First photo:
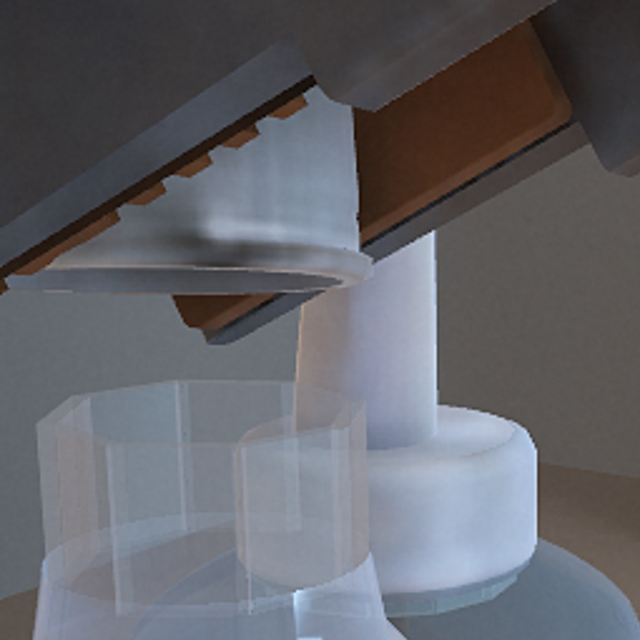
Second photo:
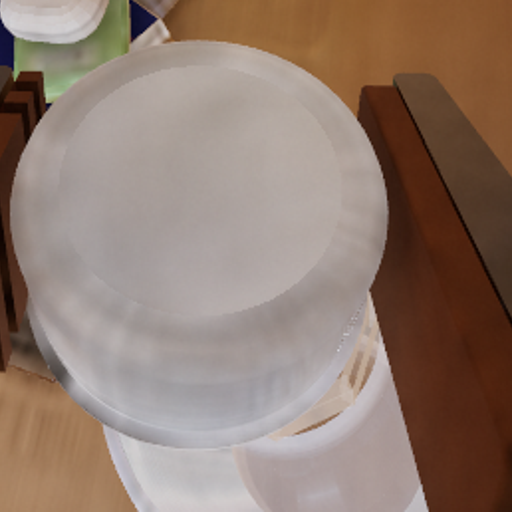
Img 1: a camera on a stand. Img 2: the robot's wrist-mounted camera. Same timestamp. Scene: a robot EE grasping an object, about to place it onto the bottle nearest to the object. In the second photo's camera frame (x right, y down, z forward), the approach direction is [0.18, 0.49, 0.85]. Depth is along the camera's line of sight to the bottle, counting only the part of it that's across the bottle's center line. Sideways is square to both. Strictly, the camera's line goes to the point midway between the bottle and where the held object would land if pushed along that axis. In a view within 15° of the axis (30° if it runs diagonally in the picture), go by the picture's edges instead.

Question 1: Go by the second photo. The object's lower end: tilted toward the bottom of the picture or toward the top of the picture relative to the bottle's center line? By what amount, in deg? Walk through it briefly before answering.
Lower end at (197, 268)
10 mm back along its center line: (199, 219)
If it were straight, that would be at (172, 234)
The difference has a component of 14.5 px toward the top of the picture
At about 12.05 px/mm, that's 14.5 / 12.05 = 1.2 mm
Its upper end leans asin(1.2 / 10) = 7° that way, so its lower end points toward the bottom of the picture
=> 7 deg down

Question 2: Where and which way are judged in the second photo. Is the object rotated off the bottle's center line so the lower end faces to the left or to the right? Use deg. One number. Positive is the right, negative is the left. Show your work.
Lower end at (197, 268)
10 mm back along its center line: (199, 219)
If it were straight, that would be at (172, 234)
The difference has a component of 25.6 px to the right
At about 12.24 px/mm, that's 25.6 / 12.24 = 2.1 mm
Its upper end leans asin(2.1 / 10) = 12° that way, so its lower end points to the left
=> -12

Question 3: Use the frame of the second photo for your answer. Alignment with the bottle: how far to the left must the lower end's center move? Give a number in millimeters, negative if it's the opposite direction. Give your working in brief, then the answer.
Lower end at (197, 268), bottle at (258, 299)
Gap along the axis ≈ 11.1 mm
Pushed straight on, it lands at (218, 298)
Its miss has a component of 40.2 px to the left
Scale that way ≈ 9.52 px/mm
Offset = 40.2 / 9.52 = 4.2 mm
=> -4.2
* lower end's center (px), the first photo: (164, 281)
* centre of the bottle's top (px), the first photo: (207, 411)
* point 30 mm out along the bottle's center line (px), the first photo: (188, 26)
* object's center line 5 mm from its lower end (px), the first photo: (162, 216)
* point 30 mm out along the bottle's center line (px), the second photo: (203, 193)
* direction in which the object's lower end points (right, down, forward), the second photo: [-0.04, 0.60, 0.80]
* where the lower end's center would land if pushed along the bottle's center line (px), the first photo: (172, 422)
